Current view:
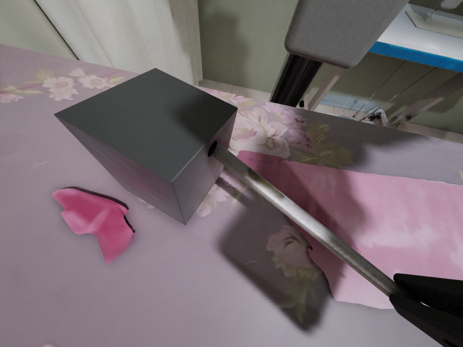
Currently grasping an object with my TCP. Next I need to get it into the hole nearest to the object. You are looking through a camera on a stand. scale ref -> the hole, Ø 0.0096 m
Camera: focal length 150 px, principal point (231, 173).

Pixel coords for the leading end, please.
(216, 150)

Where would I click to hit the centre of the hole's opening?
(212, 148)

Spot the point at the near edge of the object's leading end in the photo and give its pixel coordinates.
(215, 149)

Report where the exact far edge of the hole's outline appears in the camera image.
(214, 150)

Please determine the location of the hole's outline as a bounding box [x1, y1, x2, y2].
[207, 140, 217, 156]

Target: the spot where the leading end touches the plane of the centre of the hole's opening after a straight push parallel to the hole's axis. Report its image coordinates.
(213, 148)

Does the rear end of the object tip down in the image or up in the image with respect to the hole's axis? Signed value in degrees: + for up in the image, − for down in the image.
-10.4

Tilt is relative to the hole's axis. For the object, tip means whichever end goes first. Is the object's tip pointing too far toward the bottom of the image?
No

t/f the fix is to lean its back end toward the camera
true

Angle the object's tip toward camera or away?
away
